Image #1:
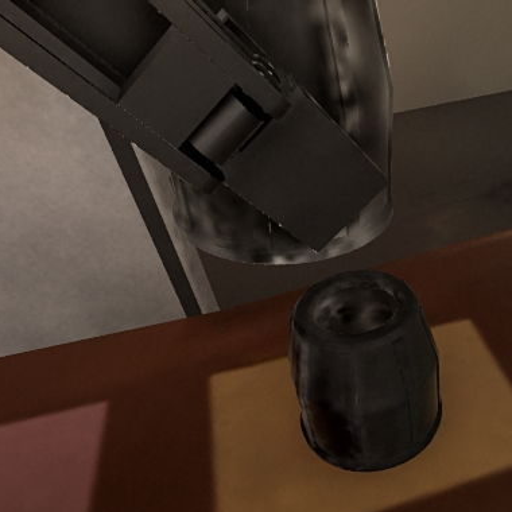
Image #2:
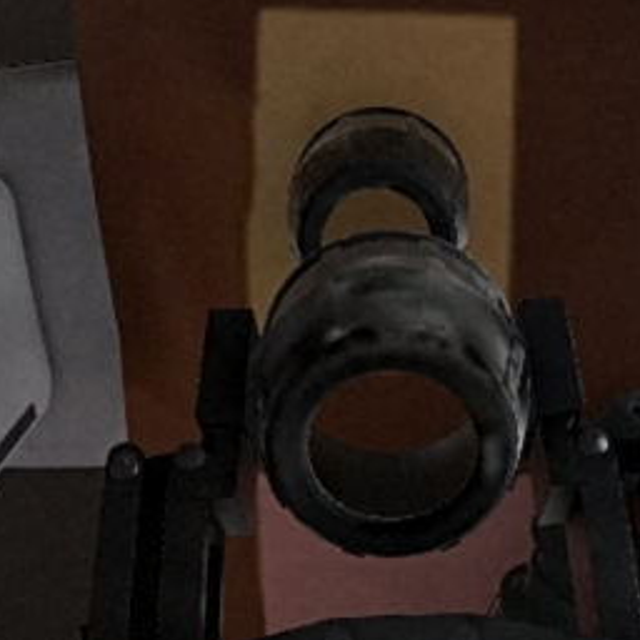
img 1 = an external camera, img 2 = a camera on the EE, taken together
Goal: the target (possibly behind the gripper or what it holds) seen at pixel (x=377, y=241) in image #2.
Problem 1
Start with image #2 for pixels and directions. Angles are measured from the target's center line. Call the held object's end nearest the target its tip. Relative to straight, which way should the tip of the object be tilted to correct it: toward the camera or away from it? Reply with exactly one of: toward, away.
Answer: toward
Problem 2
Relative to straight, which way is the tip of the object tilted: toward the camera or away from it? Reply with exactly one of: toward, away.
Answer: away
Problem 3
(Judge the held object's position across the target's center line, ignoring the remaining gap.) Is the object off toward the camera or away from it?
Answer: away
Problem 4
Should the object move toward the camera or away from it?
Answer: toward
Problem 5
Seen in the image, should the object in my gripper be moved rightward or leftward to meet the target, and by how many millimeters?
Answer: Leftward, 3.1 mm
